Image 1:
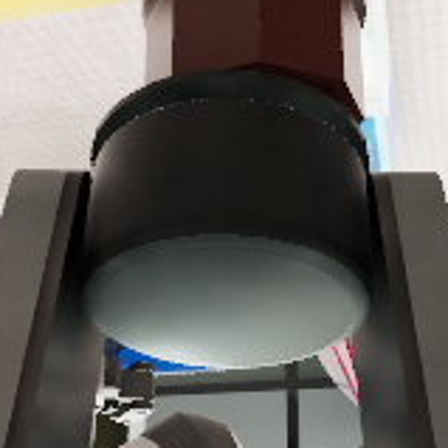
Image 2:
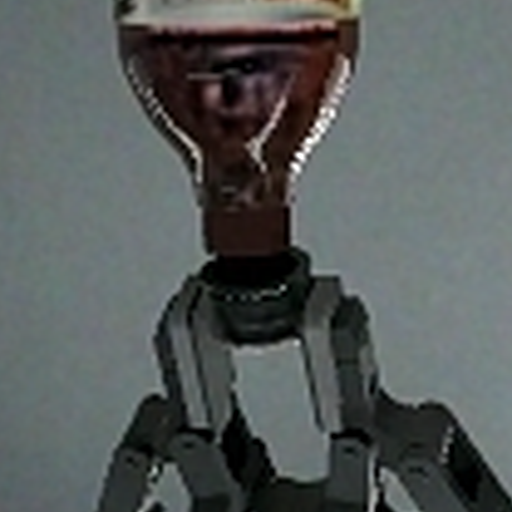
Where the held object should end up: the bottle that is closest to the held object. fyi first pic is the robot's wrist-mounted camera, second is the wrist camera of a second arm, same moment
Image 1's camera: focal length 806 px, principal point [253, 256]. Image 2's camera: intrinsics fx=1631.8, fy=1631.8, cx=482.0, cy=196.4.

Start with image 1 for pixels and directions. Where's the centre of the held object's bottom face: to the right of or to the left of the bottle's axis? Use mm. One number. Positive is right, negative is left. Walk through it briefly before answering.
Leading end at [230, 166], bottle at [254, 119]
Gap along the axis ≈ 4.7 mm
Pushed straight on, it lands at [230, 127]
Its miss has a component of 24.4 px left
Scale that way ≈ 9.18 px/mm
Offset = 24.4 / 9.18 = 2.7 mm
So: -2.7

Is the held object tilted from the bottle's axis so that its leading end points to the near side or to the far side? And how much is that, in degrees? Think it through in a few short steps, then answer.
If it were straight, the held object would be seen about 66° from end-on
It's seen about 53° from end-on
Its back end leans 66 - 53 = 13° to the near side, so its leading end points to the far side
So: far side, 13°

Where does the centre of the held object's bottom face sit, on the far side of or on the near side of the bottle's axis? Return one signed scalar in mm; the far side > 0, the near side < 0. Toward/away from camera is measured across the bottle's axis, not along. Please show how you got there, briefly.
Image 1: leading end at [230, 166], bottle at [254, 119]
Image 2: leading end at [255, 267], bottle at [247, 248]
Let g be the gap along the axis, d the offset away from image 1's camera, and s the offset to the right in image 1
s ≈ -2.7 mm
In image 1 it looks 5.0 mm out along the axis: 0.89 g + 0.45 d + 0.01 s = 5.0
In image 2 it looks 2.0 mm across the axis (right is positive): -0.32 d - 0.95 s = 2.0
Solving: g = 4.8 mm, d = 1.8 mm
So: 1.8
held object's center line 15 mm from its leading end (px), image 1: [227, 288]
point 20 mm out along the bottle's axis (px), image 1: [257, 299]
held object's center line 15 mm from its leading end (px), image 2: [262, 318]
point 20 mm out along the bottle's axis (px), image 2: [250, 322]
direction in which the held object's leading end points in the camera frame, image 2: [-0.07, -0.92, -0.38]
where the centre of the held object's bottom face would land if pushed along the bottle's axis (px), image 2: [254, 250]

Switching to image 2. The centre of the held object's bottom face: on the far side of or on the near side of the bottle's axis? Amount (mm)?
near side, 2.5 mm

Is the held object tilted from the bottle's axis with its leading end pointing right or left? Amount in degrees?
left, 5°

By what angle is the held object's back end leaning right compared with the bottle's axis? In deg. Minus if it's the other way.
5
